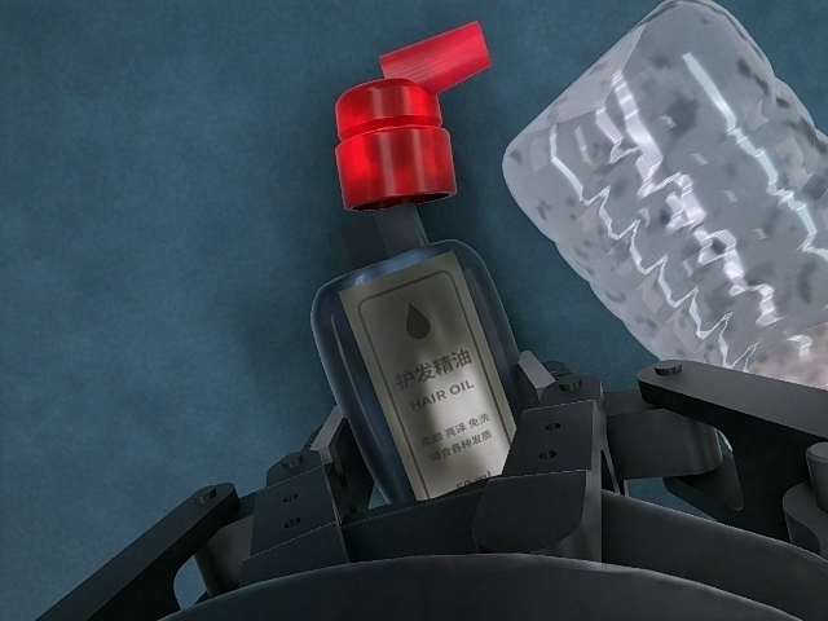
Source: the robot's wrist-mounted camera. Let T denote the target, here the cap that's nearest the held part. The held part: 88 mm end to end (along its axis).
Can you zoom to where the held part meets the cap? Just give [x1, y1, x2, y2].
[180, 40, 640, 500]
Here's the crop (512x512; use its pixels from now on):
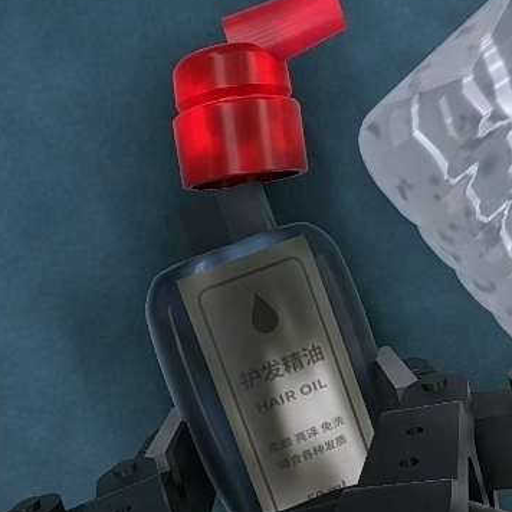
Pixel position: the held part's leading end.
[211, 198]
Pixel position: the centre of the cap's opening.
[245, 180]
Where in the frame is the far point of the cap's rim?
[245, 185]
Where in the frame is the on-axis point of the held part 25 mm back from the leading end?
[245, 292]
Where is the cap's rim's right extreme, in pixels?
[300, 172]
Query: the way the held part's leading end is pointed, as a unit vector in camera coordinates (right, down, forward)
[-0.34, -0.93, -0.11]
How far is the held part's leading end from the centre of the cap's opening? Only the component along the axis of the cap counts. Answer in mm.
3 mm
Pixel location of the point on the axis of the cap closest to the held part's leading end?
[247, 193]
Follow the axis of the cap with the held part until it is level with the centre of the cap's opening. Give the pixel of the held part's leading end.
[209, 185]
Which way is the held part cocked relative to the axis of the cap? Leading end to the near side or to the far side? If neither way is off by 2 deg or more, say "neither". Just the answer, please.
neither
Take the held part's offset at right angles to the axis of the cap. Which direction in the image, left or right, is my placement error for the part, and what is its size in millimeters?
Left, 9 mm
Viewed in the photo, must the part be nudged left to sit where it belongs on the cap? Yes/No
No
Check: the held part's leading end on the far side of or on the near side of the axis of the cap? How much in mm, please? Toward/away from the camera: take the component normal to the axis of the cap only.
Unclear from this view: somewhere between 5 mm to the near side and 10 mm to the far side. A closer look or another angle would help.
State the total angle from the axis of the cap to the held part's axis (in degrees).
11
